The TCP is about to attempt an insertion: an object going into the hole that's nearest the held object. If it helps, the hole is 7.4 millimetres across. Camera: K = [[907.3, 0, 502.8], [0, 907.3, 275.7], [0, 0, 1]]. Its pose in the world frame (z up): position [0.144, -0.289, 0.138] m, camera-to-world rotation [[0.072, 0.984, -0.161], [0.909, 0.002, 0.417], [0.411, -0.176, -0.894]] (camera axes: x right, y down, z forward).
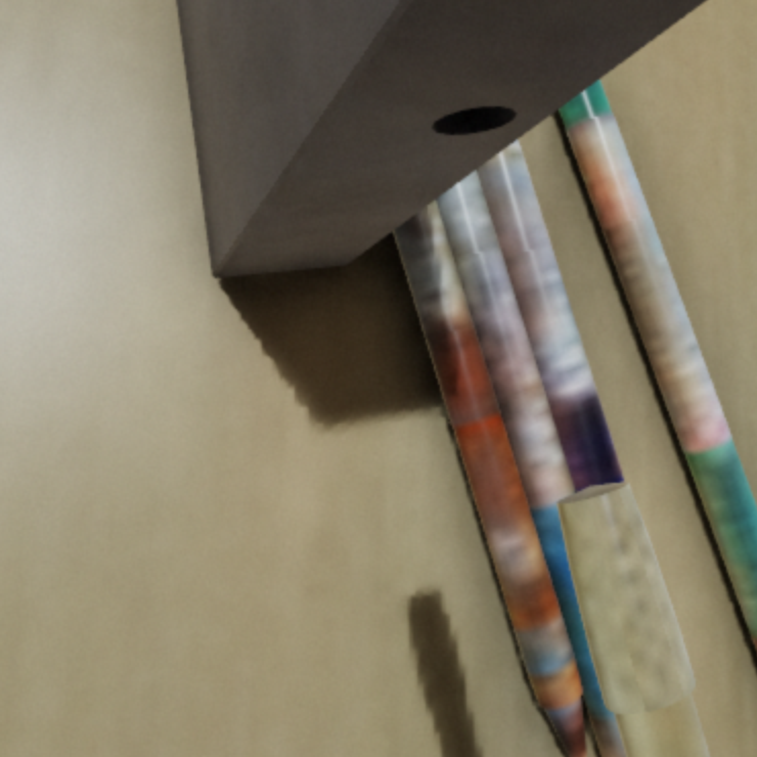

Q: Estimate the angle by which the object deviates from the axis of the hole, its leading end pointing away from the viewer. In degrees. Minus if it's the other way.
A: 1
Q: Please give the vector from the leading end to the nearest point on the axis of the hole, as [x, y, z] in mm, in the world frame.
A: [0.1, -0.9, -7.5]
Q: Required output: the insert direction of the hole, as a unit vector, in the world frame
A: [-0.99, -0.10, 0.00]
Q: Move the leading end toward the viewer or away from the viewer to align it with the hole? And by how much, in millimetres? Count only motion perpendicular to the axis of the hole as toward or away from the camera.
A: Away, 6 mm
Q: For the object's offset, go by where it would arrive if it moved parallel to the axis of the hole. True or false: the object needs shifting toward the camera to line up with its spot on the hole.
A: False
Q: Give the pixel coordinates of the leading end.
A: (590, 486)
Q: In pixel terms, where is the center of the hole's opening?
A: (474, 121)
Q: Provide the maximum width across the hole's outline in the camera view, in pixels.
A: 85 px
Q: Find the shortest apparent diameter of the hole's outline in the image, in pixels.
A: 25 px
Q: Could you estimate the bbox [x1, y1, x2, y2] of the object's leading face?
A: [554, 475, 627, 497]
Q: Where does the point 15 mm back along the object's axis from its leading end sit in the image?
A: (649, 689)
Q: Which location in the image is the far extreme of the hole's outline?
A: (477, 132)
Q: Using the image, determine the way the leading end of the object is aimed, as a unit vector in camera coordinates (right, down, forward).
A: [-0.27, -0.95, 0.13]
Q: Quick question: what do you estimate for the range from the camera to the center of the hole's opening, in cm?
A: 7.9 cm
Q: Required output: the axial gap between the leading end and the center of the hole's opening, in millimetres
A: 31 mm
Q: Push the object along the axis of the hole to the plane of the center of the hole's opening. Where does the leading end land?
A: (521, 89)
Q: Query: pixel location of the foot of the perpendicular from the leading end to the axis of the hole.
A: (535, 485)
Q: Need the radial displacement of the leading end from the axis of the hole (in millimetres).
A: 8 mm
